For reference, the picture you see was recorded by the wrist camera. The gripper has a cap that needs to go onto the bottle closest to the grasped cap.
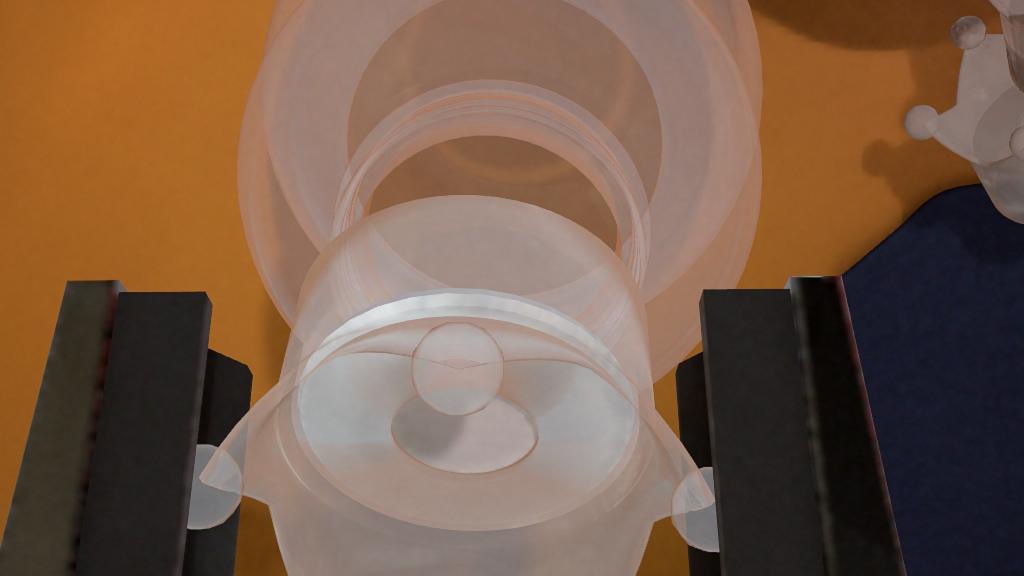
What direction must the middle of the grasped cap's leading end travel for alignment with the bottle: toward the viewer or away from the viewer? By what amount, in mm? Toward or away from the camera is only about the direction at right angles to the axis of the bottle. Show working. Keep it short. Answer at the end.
Leading end at [472, 331], bottle at [483, 272]
Gap along the axis ≈ 9.1 mm
Pushed straight on, it lands at [477, 302]
Its miss has a component of 30.1 px away from the viewer
Scale that way ≈ 7.96 px/mm
Offset = 30.1 / 7.96 = 3.8 mm
Answer: toward, 3.8 mm

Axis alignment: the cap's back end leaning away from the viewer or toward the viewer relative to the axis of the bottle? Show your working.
Leading end at [472, 331]
30 mm back along its center line: [455, 560]
If it were straight, that would be at [451, 464]
The difference has a component of 107.9 px away from the viewer
At about 9.75 px/mm, that's 107.9 / 9.75 = 11.1 mm
Its back end leans asin(11.1 / 30) = 22° that way, so its leading end points toward the viewer
Answer: away
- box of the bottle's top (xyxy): [329, 118, 640, 412]
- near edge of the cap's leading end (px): [497, 195]
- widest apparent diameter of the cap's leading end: 349 px
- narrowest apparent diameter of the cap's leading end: 250 px
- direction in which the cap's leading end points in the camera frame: [0.03, -0.67, 0.74]
